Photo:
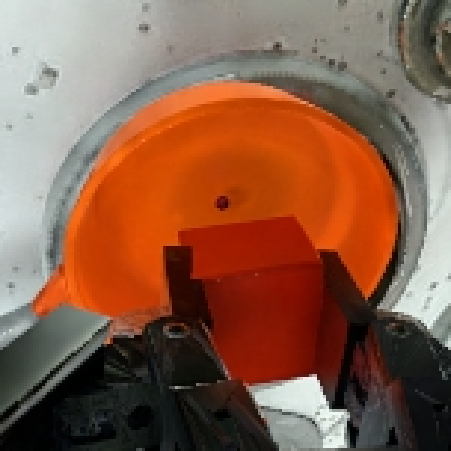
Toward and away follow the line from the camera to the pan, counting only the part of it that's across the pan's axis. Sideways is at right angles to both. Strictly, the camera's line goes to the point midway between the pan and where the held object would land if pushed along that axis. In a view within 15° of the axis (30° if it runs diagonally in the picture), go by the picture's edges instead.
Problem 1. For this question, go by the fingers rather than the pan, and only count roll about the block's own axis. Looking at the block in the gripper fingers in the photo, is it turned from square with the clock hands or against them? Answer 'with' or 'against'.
against

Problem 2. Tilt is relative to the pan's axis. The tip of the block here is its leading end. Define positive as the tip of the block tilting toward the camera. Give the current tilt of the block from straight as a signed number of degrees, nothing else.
-13

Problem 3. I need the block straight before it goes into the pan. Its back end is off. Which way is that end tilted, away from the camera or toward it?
Toward the camera.

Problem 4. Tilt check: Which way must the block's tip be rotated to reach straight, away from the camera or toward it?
The tip must be rotated 13° toward the camera.
